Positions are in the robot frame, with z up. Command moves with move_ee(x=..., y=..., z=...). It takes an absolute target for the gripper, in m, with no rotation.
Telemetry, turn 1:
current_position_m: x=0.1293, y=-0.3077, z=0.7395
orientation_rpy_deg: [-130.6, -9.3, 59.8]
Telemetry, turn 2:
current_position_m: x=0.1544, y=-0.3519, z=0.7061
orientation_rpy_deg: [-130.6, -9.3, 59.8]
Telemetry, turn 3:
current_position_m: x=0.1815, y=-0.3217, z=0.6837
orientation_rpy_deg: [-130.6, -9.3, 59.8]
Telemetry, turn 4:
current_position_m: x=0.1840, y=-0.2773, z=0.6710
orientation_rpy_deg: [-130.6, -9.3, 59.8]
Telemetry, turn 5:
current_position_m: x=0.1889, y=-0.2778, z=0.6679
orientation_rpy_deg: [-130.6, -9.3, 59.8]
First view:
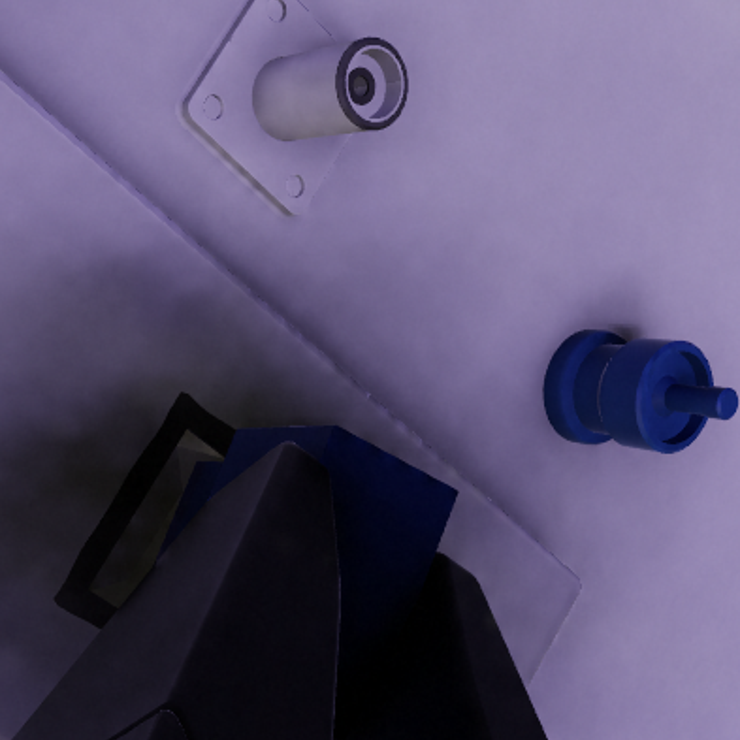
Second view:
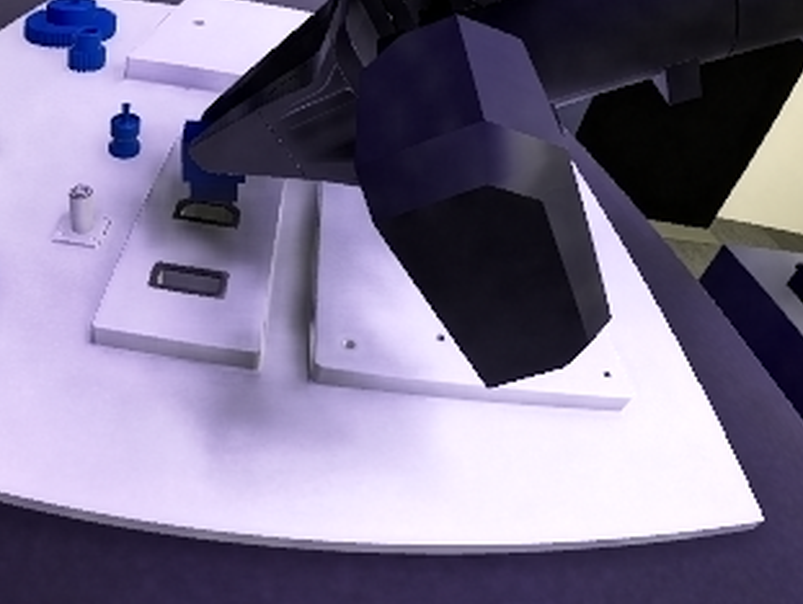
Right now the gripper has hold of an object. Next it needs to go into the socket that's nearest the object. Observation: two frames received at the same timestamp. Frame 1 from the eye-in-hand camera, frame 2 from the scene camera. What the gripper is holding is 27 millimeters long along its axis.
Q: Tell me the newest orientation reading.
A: [-130.6, -9.3, 59.8]
